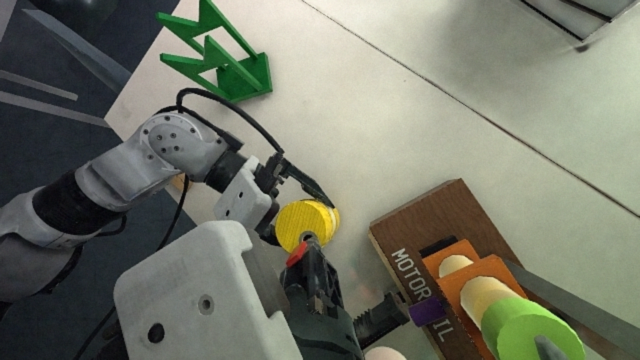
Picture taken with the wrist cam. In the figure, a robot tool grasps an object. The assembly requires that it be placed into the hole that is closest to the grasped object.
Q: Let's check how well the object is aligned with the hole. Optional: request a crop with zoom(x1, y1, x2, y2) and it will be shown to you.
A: zoom(270, 190, 370, 290)
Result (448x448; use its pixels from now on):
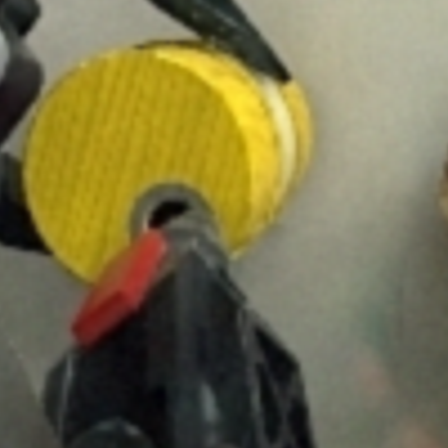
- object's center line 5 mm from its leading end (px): [196, 236]
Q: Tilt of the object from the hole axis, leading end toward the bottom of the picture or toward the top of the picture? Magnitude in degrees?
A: Hard to tell from this view: probably between 19° up and 28° down. I'd look again from closer, or from another side.
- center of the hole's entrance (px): [172, 228]
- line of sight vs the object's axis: 24°
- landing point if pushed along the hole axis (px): [203, 225]
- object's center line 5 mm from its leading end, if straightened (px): [194, 232]
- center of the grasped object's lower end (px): [200, 228]
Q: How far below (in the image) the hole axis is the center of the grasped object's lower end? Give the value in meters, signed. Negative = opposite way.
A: -0.0013
